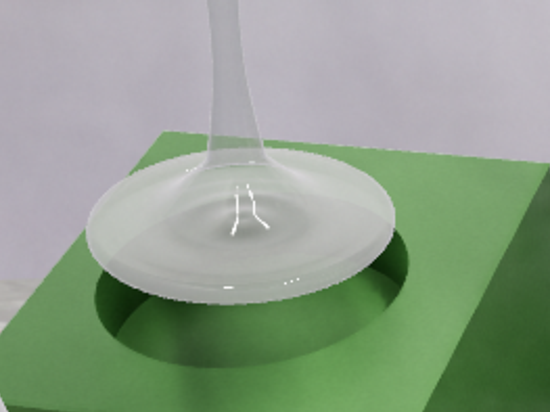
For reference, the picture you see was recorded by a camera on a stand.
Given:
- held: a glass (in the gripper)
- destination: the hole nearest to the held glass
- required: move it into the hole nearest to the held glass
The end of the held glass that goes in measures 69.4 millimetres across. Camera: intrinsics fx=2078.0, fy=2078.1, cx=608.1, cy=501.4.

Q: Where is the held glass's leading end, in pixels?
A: [243, 231]

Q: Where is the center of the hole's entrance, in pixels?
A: [252, 275]

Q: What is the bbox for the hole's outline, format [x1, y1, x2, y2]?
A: [95, 193, 408, 367]

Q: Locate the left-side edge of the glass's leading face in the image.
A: [89, 245]

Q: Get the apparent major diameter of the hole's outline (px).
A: 316 px

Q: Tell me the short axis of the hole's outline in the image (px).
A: 169 px

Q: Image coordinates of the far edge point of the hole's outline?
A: [237, 196]

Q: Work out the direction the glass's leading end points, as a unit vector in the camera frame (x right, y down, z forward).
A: [-0.02, 0.81, 0.58]

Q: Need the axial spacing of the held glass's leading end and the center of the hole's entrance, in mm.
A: 11.7 mm

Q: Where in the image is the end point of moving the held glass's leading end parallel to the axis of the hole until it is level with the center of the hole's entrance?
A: [251, 274]

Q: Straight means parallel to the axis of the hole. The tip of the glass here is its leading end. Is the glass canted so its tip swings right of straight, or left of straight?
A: Left

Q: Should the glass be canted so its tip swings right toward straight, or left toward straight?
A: Right

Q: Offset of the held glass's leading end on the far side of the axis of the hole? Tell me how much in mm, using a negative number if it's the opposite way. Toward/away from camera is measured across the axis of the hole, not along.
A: 0.6

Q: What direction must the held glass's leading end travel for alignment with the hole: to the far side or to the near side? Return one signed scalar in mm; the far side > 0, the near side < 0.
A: -0.6

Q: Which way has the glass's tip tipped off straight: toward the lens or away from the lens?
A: Toward the lens, by 3°.

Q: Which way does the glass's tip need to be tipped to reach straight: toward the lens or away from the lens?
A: Away from the lens, by 3°.

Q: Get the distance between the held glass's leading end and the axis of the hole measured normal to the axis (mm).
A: 0.7 mm
